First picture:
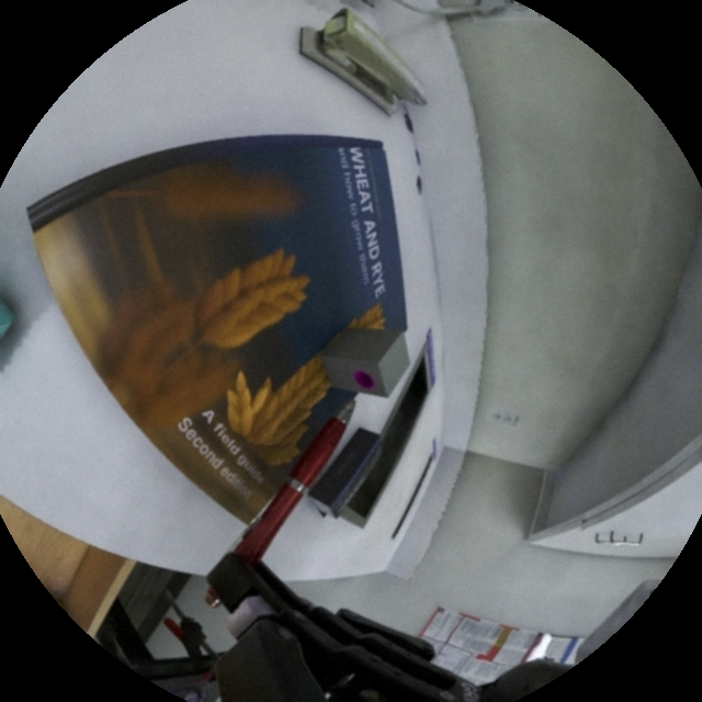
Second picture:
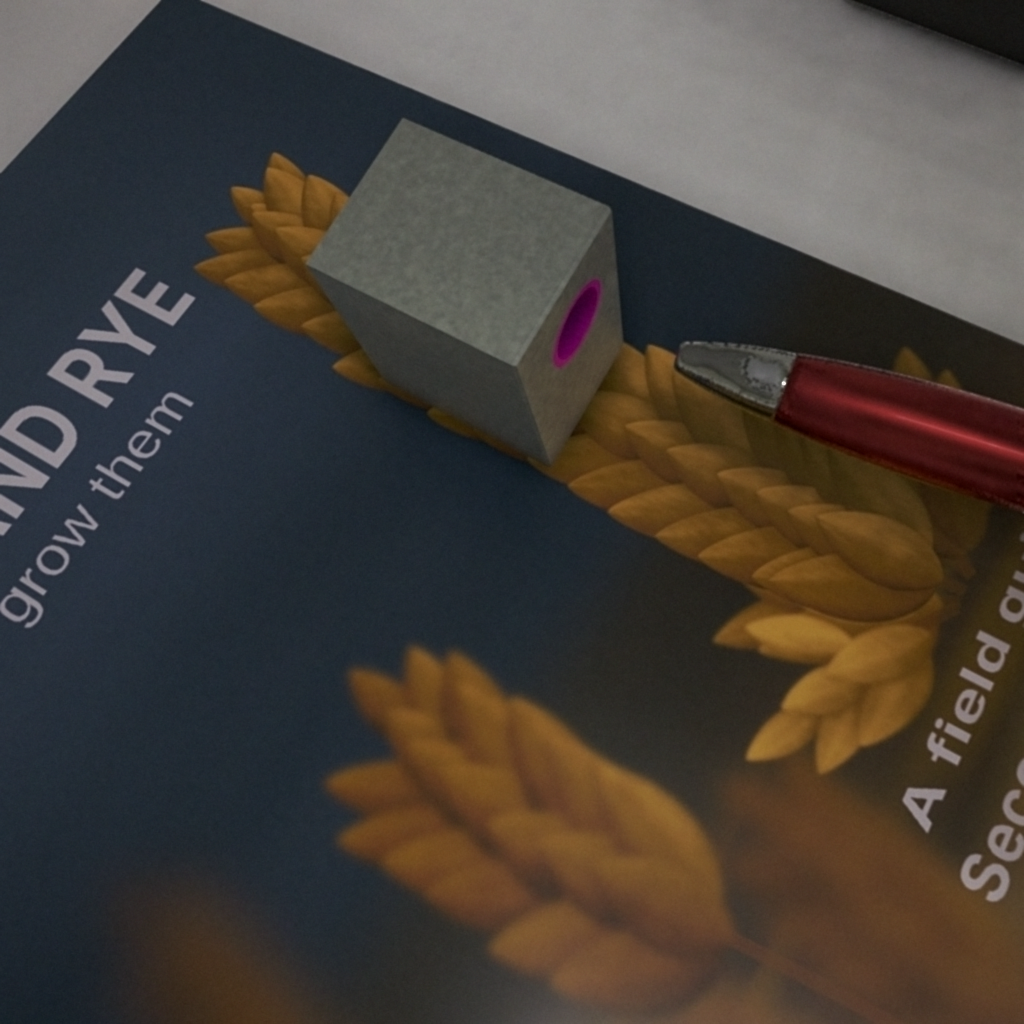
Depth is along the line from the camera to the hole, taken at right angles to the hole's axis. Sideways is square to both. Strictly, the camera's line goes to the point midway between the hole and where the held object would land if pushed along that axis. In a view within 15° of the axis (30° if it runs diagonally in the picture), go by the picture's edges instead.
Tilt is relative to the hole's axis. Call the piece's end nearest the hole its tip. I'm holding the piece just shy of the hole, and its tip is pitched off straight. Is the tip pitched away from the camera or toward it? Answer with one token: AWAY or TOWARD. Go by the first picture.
TOWARD
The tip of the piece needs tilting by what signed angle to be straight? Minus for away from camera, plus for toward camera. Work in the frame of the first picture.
-8°
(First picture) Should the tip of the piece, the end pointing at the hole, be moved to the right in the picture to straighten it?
Yes
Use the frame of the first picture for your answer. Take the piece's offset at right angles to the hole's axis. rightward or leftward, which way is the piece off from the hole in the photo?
rightward
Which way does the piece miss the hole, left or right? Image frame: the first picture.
right
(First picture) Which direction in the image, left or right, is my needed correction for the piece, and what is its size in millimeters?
Left, 2 mm
